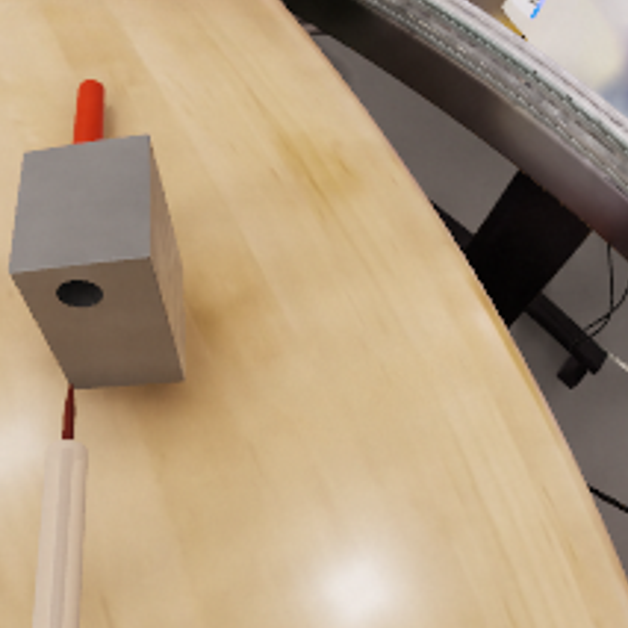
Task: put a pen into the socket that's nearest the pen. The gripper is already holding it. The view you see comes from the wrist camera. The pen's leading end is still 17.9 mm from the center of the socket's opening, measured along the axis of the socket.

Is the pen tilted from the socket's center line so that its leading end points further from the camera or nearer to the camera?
Further

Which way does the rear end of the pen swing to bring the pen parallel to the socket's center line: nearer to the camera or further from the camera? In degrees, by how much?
Further, 8 degrees

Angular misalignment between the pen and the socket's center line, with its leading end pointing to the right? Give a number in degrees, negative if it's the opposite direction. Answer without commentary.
0

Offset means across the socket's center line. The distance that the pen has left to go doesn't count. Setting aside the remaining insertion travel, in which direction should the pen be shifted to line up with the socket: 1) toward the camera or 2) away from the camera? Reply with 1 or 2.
1

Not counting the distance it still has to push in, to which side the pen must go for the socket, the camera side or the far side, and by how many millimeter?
To the camera side, 6.6 mm.
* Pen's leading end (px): (71, 384)
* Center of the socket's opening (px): (79, 294)
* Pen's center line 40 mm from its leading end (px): (59, 566)
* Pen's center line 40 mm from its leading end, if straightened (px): (58, 576)
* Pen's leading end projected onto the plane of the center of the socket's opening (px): (75, 311)
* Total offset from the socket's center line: 6.6 mm
